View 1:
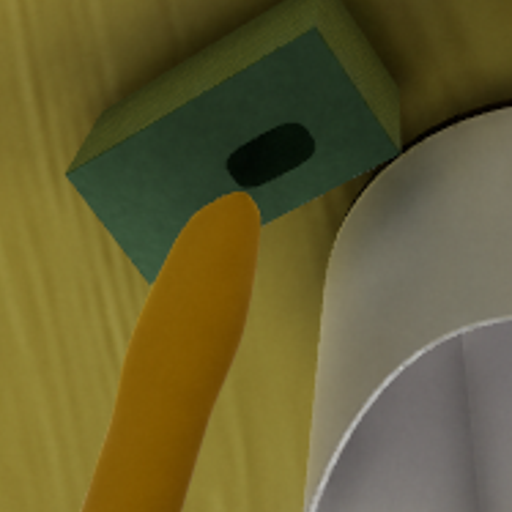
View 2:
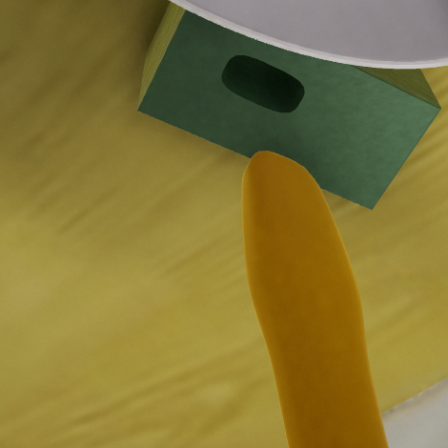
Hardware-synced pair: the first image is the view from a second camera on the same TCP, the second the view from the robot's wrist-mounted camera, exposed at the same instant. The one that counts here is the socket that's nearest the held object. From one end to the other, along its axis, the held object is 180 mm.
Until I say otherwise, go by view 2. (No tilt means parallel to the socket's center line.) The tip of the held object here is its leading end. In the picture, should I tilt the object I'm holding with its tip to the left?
No

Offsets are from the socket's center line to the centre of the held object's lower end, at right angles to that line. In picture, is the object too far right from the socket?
Yes

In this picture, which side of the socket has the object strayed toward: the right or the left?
It has strayed toward the right.

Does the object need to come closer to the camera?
Yes.
